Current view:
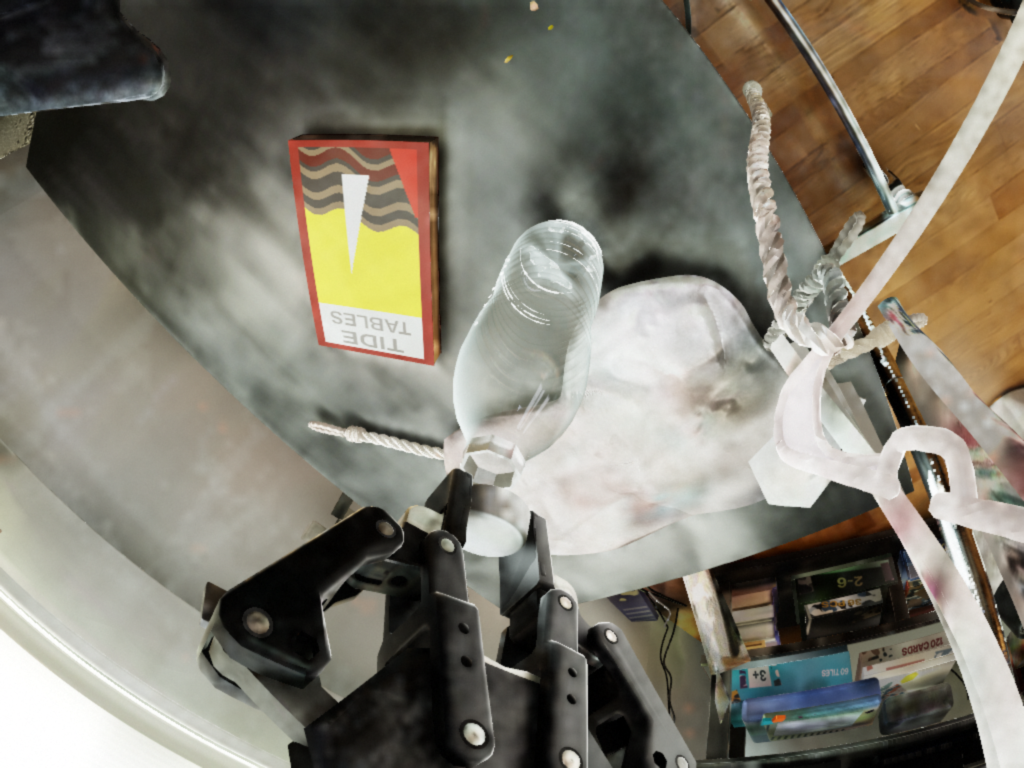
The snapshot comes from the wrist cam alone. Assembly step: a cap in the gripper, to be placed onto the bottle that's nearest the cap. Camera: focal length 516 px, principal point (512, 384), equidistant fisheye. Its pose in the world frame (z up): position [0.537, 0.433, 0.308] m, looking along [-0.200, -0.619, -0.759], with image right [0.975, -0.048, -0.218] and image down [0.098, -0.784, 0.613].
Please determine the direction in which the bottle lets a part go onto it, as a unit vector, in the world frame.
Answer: [0.00, 0.00, -1.00]

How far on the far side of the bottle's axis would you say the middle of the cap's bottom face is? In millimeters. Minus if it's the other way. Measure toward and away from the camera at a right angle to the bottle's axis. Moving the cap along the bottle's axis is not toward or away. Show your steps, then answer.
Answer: Leading end at (490, 509), bottle at (489, 471)
Gap along the axis ≈ 18.9 mm
Pushed straight on, it lands at (502, 471)
Its miss has a component of 3.8 px closer to the camera
Scale that way ≈ 1.64 px/mm
Offset = 3.8 / 1.64 = 2.3 mm
=> -2.3

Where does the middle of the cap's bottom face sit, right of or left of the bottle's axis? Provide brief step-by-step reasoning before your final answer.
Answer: Leading end at (490, 509), bottle at (489, 471)
Gap along the axis ≈ 18.9 mm
Pushed straight on, it lands at (502, 471)
Its miss has a component of 11.9 px right
Scale that way ≈ 2.58 px/mm
Offset = 11.9 / 2.58 = 4.6 mm
=> Right

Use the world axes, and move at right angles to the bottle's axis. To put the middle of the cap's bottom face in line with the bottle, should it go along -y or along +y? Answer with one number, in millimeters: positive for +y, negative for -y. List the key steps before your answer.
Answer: Move right ≈ -4.6 mm, along [0.96, -0.27, 0.00]
Move farther from the camera ≈ 2.3 mm, along [-0.27, -0.96, 0.00]
y: -4.6 × -0.27 + 2.3 × -0.96 = -1.0 mm
=> -1.0

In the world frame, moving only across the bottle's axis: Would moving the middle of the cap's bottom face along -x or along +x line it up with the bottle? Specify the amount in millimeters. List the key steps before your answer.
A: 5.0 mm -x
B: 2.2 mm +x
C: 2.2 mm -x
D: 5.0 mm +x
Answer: Move right ≈ -4.6 mm, along [0.96, -0.27, 0.00]
Move farther from the camera ≈ 2.3 mm, along [-0.27, -0.96, 0.00]
x: -4.6 × 0.96 + 2.3 × -0.27 = -5.0 mm
=> A

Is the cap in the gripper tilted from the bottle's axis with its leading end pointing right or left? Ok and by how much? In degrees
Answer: Left, 4°

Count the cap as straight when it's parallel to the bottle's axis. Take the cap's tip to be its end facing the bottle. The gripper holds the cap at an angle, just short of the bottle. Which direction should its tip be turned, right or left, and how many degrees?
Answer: Right, 4 degrees

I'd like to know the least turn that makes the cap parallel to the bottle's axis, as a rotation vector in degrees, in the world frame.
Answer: [-1, -3, 0]
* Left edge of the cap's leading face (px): (450, 498)
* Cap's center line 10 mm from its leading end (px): (484, 532)
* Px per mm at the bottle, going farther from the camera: 1.6
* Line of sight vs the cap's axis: 55°
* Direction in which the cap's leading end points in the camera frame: [0.16, -0.63, 0.76]
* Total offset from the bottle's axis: 5.1 mm
